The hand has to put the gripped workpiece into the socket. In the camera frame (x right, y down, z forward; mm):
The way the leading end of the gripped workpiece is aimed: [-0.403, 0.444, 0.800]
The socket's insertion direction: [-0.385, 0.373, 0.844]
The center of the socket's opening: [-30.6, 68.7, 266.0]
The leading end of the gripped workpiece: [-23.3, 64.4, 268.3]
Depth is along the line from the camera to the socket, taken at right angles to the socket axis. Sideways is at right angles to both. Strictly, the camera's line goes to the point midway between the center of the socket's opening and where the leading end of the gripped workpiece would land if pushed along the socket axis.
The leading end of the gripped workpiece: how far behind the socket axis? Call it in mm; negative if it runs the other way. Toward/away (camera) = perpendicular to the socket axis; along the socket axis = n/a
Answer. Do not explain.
8
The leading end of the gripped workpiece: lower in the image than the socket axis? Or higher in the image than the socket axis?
Higher
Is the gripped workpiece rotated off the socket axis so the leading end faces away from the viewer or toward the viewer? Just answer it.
Toward
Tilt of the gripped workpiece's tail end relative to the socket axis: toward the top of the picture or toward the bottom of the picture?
Up
